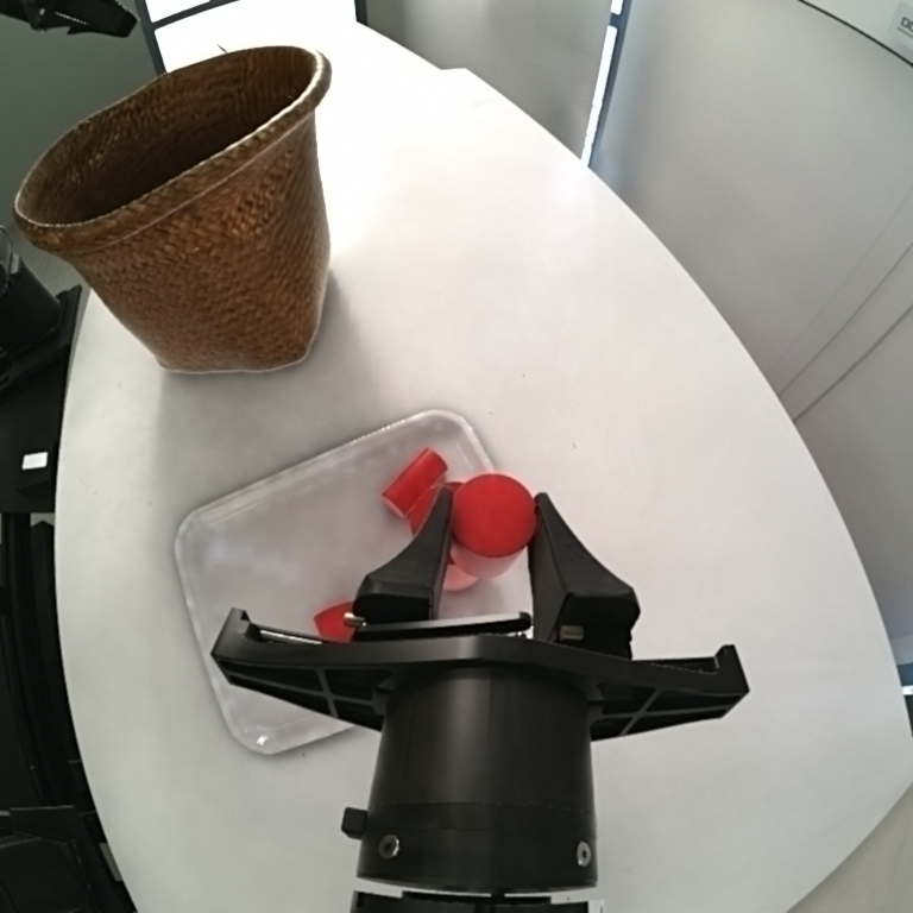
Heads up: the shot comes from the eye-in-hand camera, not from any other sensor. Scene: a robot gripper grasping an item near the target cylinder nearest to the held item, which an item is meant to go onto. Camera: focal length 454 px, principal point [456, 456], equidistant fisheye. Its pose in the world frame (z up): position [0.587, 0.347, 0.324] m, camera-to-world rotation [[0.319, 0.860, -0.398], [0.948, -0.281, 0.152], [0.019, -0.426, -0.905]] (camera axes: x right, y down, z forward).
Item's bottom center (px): [484, 544]
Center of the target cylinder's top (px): [454, 521]
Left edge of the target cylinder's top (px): [410, 514]
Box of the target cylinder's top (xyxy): [410, 480, 498, 564]
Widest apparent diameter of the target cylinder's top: 88 px
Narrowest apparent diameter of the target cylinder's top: 83 px
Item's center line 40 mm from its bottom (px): [491, 520]
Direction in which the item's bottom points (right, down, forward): [-0.02, 0.42, 0.91]
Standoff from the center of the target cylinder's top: 4 mm
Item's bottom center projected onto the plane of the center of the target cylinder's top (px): [483, 546]
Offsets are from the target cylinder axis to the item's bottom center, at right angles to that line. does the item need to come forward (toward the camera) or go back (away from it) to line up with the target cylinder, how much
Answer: back, 10 mm
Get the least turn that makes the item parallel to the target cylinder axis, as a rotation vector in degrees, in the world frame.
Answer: [0, 0, 0]
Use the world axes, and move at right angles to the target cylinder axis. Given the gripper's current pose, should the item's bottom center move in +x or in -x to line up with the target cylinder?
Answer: -x
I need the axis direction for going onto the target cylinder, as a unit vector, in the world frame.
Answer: [0.00, 0.00, -1.00]
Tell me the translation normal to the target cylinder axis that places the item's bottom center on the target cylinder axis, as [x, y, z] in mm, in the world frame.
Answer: [-16.9, -10.0, 0.0]
